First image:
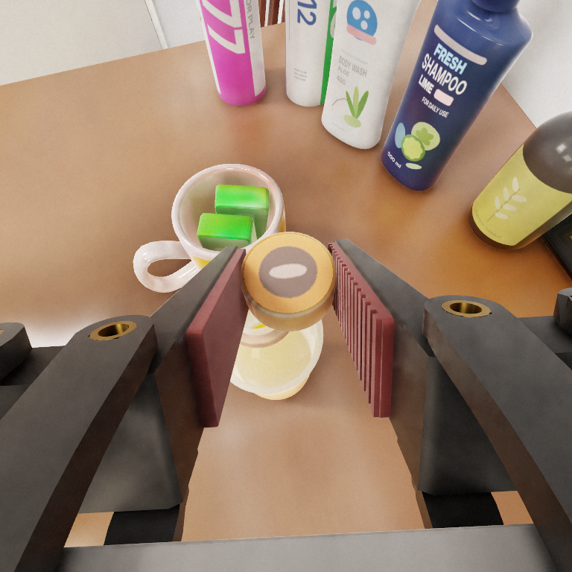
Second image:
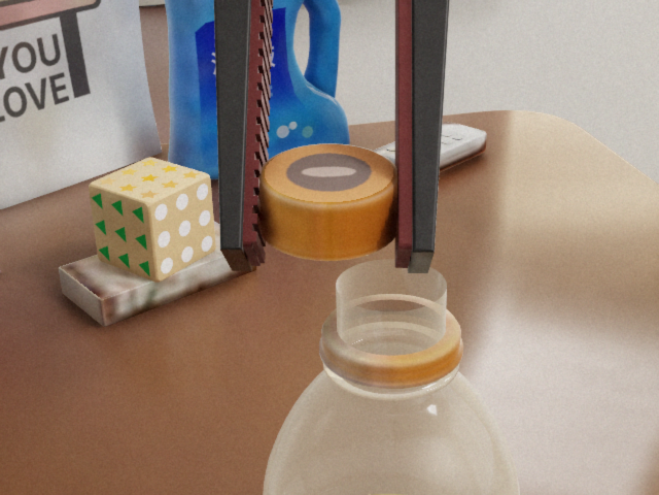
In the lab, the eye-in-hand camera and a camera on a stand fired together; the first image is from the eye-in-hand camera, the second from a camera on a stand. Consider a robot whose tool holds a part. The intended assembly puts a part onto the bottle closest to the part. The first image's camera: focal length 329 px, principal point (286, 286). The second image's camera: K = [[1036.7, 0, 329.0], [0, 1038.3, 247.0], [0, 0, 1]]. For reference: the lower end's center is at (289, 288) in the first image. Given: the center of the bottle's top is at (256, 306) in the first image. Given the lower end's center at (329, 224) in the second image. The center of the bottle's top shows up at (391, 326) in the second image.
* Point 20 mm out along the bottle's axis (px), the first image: (251, 290)
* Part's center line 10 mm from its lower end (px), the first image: (288, 276)
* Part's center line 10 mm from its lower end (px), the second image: (328, 186)
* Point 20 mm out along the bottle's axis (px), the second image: (391, 251)
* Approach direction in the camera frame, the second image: [0.02, 0.90, 0.44]
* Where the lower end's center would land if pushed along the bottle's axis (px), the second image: (331, 321)
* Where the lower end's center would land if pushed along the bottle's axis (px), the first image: (289, 309)

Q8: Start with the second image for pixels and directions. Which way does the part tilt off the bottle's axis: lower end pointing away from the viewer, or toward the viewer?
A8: Away

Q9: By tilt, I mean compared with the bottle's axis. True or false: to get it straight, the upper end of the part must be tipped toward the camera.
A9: False

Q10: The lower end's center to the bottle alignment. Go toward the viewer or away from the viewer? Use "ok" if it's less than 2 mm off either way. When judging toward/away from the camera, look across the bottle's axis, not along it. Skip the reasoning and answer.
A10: Toward

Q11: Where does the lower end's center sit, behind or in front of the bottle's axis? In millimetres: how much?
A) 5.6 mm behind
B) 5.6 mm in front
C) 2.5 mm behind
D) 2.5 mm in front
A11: C
